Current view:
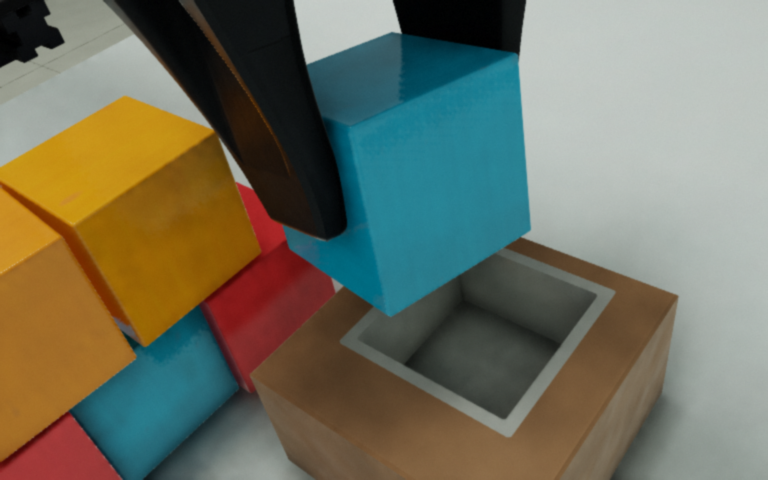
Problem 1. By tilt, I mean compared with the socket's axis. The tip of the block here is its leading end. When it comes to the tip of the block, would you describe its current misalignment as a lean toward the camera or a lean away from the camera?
Toward

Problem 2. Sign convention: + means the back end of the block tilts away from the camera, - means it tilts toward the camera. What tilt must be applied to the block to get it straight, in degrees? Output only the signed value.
-10

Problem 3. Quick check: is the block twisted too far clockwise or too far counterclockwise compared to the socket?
clockwise

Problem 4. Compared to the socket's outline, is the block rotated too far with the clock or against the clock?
with

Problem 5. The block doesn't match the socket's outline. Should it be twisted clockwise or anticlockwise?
anticlockwise

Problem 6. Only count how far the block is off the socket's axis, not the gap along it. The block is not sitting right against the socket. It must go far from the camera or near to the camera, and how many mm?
Near to the camera, by 7.6 mm.

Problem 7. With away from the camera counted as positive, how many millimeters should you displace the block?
-7.6 mm

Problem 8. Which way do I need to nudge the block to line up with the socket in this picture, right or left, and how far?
Right, 13.3 mm

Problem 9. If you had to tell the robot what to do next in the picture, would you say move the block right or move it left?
I'd say move it right.

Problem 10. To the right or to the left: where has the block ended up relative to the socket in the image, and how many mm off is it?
To the left, 13.3 mm

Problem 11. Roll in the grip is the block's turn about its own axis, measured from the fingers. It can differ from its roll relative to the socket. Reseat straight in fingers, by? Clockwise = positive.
-2°
